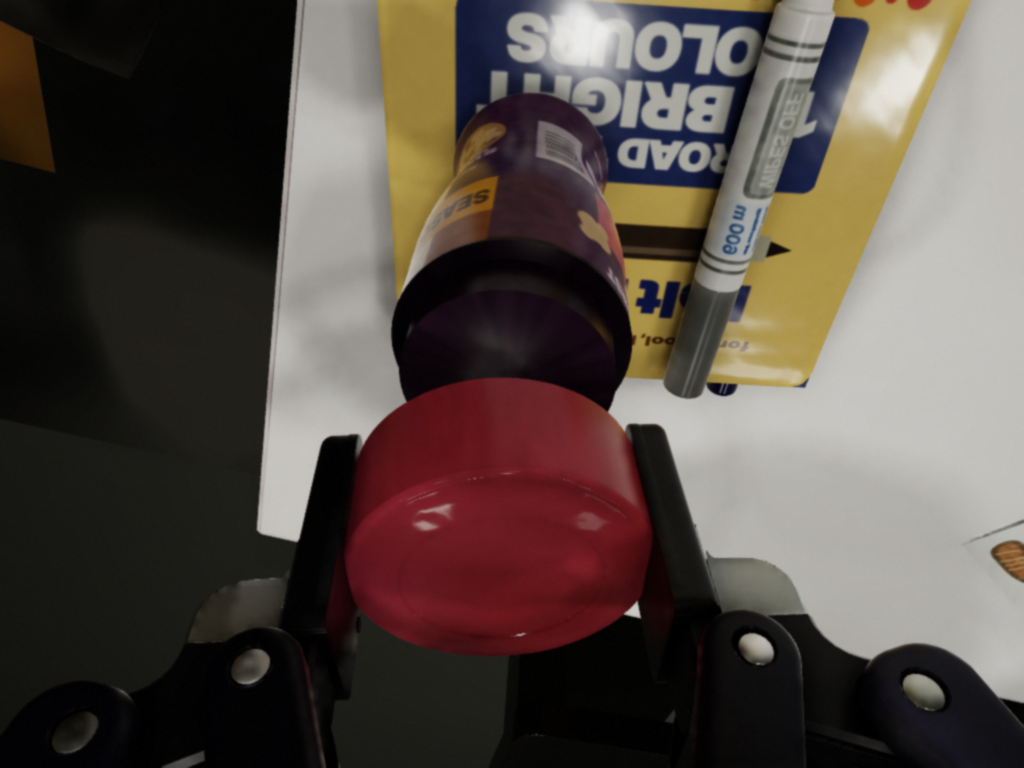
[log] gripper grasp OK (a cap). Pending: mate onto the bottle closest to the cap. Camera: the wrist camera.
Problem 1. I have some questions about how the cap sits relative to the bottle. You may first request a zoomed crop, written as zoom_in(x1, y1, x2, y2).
zoom_in(280, 150, 720, 590)
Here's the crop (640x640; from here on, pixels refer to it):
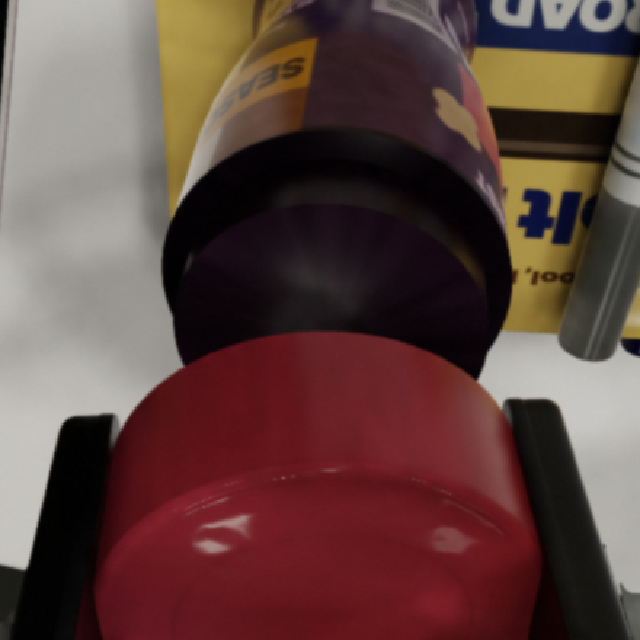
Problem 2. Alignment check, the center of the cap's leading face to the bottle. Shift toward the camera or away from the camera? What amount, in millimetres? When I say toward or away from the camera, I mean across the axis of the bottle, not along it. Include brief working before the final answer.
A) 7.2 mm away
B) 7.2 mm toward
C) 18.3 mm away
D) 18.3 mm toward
Leading end at (315, 483), bottle at (330, 339)
Gap along the axis ≈ 19.4 mm
Pushed straight on, it lands at (326, 379)
Its miss has a component of 40.7 px away from the camera
Scale that way ≈ 5.64 px/mm
Offset = 40.7 / 5.64 = 7.2 mm
Answer: B
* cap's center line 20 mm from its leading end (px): (322, 623)
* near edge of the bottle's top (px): (344, 202)
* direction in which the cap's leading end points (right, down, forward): [-0.06, -0.65, 0.76]
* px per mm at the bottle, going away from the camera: 5.8
